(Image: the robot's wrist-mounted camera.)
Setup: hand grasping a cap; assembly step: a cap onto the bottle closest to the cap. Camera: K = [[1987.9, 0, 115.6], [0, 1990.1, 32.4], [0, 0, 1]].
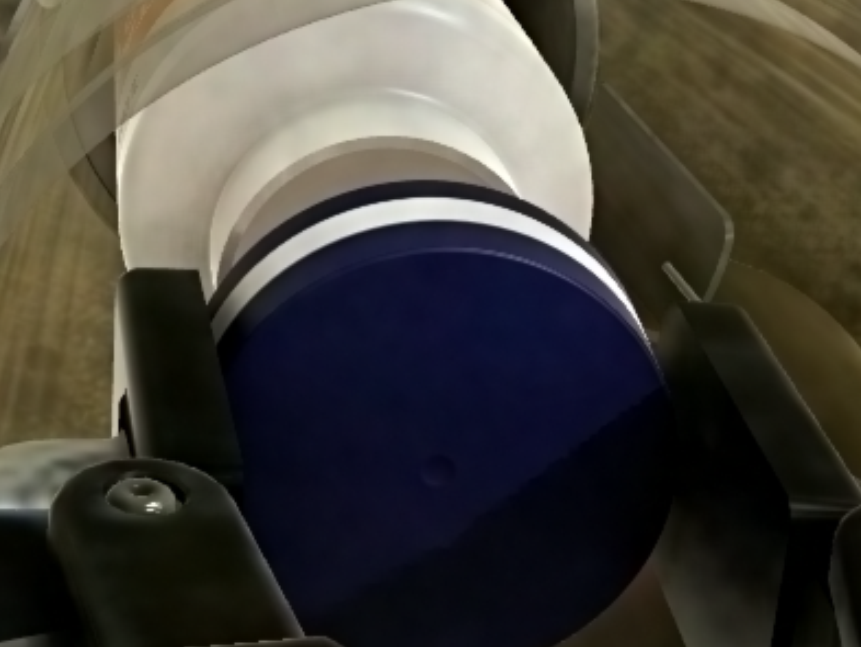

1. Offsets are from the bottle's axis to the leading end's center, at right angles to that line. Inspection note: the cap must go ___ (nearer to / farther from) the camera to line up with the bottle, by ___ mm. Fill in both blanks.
Nearer to, 1.7 mm
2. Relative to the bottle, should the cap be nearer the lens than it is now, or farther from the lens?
Nearer
